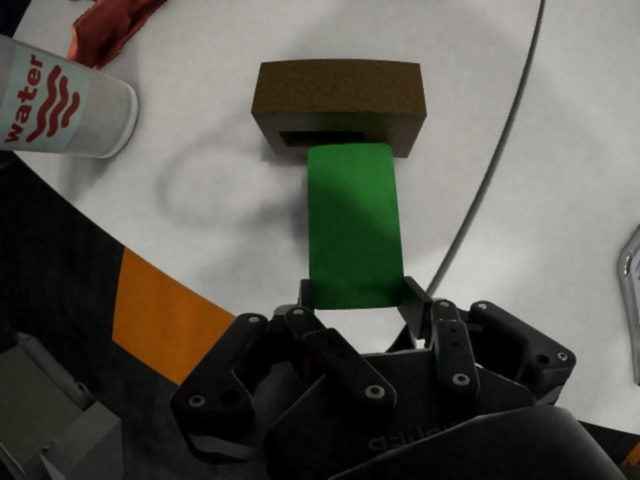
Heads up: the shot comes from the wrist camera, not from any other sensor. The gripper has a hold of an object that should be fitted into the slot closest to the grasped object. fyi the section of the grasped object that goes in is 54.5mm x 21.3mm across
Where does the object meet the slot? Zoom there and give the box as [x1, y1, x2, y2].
[240, 90, 520, 370]
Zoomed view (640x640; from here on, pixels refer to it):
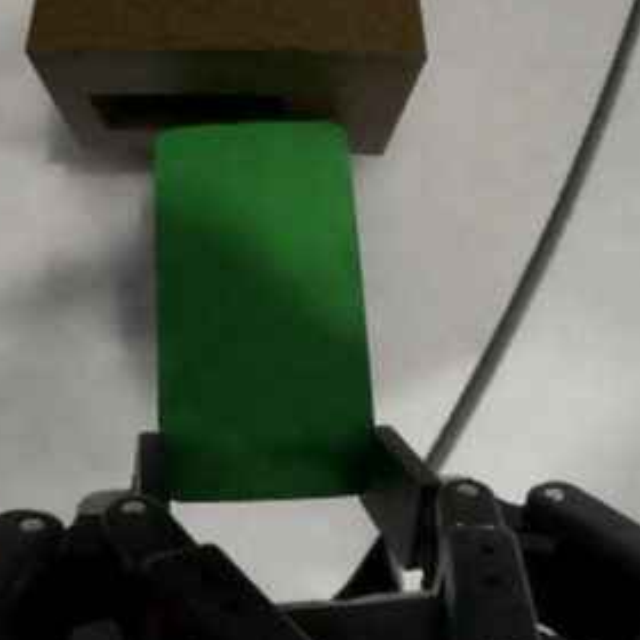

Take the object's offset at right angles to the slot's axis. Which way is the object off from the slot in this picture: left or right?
right

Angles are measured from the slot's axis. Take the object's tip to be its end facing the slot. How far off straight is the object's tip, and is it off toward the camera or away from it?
2°, away from the camera

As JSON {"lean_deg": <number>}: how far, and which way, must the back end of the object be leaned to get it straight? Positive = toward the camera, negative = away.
{"lean_deg": -2}

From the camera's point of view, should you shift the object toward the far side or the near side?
The near side

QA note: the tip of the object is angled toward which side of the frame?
Left

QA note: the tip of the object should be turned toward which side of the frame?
Right

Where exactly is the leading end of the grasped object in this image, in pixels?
(250, 138)

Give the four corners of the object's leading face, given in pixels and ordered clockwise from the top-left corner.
(163, 126), (336, 119), (328, 152), (171, 159)

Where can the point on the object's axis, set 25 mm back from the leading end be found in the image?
(255, 216)

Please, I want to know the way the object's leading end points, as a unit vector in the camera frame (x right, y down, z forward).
[-0.03, -0.98, 0.18]

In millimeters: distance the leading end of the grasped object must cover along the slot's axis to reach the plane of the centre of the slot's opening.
5 mm

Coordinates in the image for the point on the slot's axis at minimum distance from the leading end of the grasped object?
(187, 127)

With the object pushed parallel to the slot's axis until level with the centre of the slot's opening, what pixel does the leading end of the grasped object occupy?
(250, 124)
